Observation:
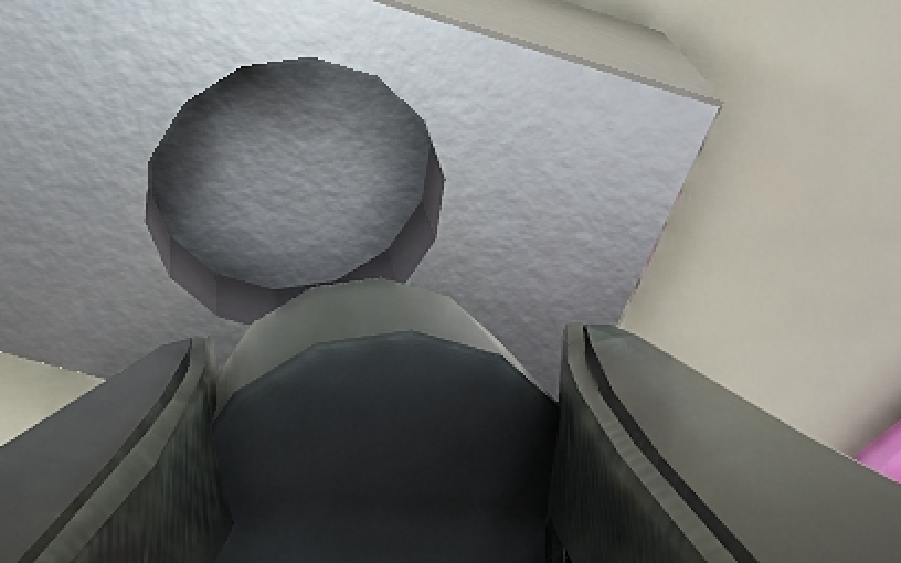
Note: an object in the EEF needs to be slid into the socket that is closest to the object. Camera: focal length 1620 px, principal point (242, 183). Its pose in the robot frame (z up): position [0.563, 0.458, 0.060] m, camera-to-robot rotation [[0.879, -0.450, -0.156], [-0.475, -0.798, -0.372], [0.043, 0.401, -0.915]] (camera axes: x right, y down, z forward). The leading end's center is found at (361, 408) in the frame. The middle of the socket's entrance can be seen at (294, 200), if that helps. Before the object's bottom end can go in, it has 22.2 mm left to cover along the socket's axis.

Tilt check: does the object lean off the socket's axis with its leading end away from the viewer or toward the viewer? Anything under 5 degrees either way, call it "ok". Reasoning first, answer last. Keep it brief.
Leading end at (361, 408)
10 mm back along its center line: (381, 499)
If it were straight, that would be at (380, 502)
The difference has a component of 3.2 px toward the viewer
At about 14.96 px/mm, that's 3.2 / 14.96 = 0.2 mm
Its rear end leans asin(0.2 / 10) = 1° that way, so its leading end points away from the viewer
=> ok

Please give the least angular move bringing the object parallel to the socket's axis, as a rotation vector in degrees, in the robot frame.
[1, -1, 0]

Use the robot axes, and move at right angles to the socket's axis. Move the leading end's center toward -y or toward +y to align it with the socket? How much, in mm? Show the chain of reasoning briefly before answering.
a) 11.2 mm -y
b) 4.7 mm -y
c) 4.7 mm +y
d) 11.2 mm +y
Move to the right ≈ -1.7 mm, along [0.95, -0.30, 0.00]
Move away from the viewer ≈ -4.4 mm, along [-0.30, -0.95, 0.00]
y: -1.7 × -0.3 + -4.4 × -0.95 = 4.7 mm
=> c

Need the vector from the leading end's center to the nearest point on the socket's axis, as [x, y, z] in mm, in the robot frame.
[-0.3, 4.8, 0.0]

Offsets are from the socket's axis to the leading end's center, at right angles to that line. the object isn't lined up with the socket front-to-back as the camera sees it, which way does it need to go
forward, toward the camera

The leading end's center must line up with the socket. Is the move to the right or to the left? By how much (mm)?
1.7 mm left

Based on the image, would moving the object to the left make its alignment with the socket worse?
No

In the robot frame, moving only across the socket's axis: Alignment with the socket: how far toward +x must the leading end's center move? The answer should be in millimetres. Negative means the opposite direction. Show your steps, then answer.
Move to the right ≈ -1.7 mm, along [0.95, -0.30, 0.00]
Move away from the viewer ≈ -4.4 mm, along [-0.30, -0.95, 0.00]
x: -1.7 × 0.95 + -4.4 × -0.3 = -0.3 mm
=> -0.3

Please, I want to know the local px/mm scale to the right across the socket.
13.7

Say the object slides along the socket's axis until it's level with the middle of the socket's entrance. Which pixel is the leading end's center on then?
(328, 249)
